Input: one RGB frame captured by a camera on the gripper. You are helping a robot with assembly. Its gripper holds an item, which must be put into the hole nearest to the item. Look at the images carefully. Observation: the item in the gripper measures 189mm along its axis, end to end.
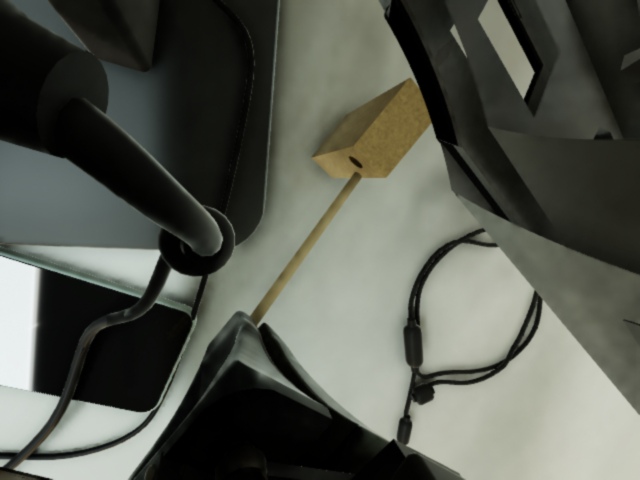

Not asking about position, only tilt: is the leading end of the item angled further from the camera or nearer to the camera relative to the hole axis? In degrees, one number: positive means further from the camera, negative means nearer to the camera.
10.2
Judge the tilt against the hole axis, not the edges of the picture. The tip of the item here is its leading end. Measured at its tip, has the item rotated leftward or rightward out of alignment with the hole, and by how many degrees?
Leftward, 3.5°
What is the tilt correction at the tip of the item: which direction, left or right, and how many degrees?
Right, 3.5°
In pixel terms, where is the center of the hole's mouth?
x=355, y=162
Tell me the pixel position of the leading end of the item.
x=358, y=175
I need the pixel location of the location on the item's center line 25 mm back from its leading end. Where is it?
x=327, y=217
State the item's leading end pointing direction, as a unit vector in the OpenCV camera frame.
[0.57, -0.80, 0.19]
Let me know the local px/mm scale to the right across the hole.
2.2
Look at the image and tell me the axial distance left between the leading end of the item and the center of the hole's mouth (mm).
3.1 mm
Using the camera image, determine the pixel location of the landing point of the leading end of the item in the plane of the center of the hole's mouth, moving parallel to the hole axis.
x=362, y=169
